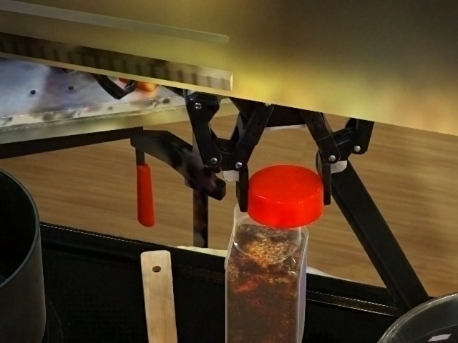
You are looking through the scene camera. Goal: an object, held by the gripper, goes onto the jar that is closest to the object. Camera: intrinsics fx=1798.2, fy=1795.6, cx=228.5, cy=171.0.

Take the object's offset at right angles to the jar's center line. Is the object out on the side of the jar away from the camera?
No
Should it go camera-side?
No.
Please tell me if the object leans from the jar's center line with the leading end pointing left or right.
Right
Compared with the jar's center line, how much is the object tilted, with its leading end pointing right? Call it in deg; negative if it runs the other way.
+2
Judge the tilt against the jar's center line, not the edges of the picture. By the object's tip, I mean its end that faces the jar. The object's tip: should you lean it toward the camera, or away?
away
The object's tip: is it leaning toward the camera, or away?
toward
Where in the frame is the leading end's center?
(285, 208)
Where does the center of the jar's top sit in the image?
(267, 213)
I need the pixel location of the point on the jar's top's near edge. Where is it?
(266, 237)
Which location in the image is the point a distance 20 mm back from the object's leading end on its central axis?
(284, 184)
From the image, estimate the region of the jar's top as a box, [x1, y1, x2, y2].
[234, 190, 301, 237]
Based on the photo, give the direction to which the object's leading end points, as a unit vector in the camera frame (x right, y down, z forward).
[0.02, 0.86, 0.51]
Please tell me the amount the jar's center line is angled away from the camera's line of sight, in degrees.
47°
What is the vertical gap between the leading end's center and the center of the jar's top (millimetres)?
10.3 mm
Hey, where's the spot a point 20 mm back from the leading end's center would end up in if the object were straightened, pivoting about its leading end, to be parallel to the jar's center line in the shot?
(285, 188)
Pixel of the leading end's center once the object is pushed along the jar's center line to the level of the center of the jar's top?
(284, 218)
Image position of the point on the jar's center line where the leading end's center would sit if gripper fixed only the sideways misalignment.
(268, 203)
